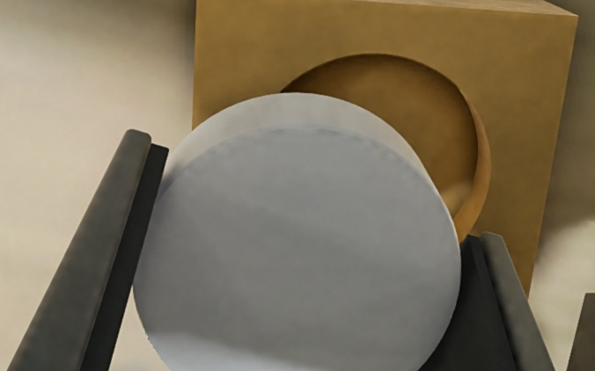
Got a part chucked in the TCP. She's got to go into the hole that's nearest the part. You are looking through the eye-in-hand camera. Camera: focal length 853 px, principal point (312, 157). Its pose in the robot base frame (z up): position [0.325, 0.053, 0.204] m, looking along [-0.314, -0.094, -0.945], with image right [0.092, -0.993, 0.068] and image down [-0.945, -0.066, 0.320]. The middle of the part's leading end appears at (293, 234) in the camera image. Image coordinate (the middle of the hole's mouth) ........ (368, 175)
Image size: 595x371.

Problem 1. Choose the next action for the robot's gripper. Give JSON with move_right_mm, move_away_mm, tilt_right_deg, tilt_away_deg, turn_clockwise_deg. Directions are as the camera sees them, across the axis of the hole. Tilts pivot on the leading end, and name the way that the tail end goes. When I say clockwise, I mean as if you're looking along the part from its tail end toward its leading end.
{"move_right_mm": 17.2, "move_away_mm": 6.1, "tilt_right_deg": 0, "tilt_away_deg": 0, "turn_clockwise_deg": 0}

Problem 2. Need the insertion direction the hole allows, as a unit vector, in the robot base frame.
[0.00, 0.00, -1.00]

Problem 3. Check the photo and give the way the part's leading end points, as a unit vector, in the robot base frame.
[0.00, -0.01, -1.00]

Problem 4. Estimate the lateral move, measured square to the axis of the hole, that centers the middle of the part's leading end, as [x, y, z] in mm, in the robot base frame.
[-0.2, -18.3, 0.0]
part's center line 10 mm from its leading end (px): (296, 258)
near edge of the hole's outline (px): (340, 57)
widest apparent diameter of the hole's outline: 248 px
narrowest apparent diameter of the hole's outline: 230 px
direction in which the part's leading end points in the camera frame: [-0.06, -0.32, 0.95]
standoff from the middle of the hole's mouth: 35.0 mm
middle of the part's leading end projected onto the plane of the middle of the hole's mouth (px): (286, 169)
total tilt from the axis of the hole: 0 deg
